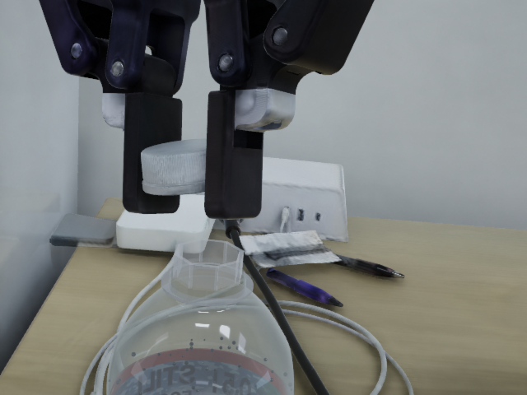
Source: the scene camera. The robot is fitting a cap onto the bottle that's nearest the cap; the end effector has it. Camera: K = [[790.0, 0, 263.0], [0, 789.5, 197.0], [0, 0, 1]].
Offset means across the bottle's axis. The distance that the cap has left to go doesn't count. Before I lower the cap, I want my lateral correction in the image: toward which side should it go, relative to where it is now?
The right.
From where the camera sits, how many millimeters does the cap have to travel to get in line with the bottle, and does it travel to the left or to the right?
8 mm, to the right
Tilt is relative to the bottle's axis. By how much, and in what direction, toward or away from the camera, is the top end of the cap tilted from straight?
7° away from the camera
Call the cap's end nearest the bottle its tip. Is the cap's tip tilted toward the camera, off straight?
Yes.
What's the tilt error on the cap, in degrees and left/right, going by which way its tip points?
10° right
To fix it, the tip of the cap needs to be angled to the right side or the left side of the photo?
It needs to be angled to the left side.
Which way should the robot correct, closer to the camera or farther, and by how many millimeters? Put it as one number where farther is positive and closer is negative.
+4 mm
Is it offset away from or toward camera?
Toward
